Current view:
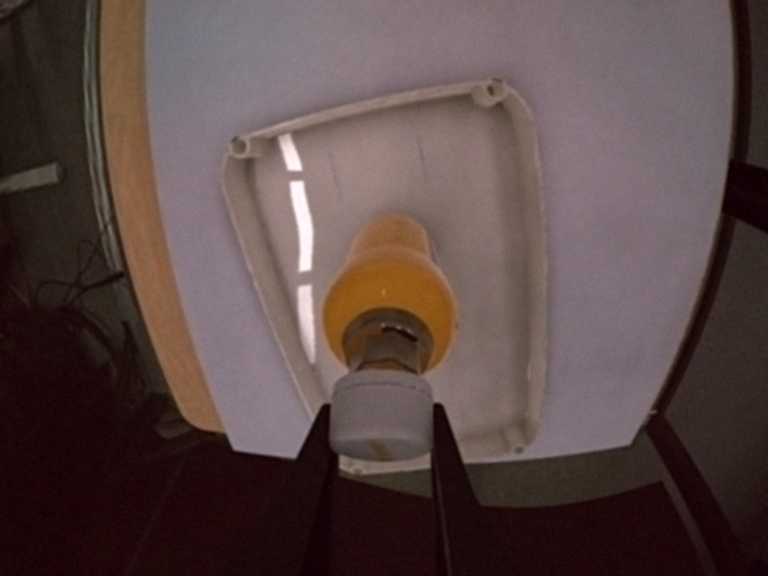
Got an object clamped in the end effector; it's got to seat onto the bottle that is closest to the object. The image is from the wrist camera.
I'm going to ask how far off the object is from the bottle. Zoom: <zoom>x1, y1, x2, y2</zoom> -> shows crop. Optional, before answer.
<zoom>290, 280, 470, 460</zoom>
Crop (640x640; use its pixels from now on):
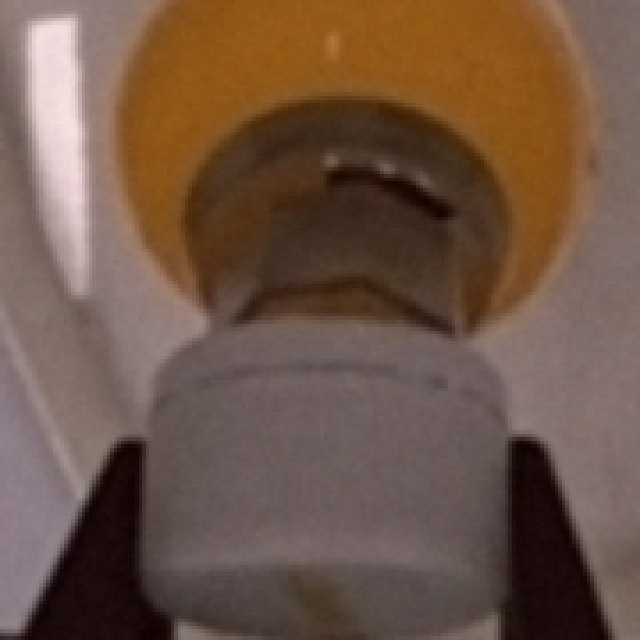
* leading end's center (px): (329, 398)
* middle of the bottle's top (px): (336, 381)
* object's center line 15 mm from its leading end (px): (325, 561)
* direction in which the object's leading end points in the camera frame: [0.02, -0.75, 0.66]
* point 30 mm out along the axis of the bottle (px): (319, 629)
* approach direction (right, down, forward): [0.05, -0.43, 0.90]
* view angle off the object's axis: 65°
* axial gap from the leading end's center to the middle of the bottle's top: 9 mm
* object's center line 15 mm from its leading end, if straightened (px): (319, 524)
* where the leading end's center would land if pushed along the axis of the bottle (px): (334, 336)
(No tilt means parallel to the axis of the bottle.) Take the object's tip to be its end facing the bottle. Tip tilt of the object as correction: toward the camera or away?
As correction, the tip should be tilted 23° away from the camera.
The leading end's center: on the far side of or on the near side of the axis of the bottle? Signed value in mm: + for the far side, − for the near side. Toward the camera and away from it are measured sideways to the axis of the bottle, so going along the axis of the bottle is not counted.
-6
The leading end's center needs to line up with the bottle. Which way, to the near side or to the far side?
far side
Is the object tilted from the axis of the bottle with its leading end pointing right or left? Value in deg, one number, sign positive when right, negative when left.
-2
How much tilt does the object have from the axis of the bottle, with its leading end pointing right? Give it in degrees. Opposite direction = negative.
-2
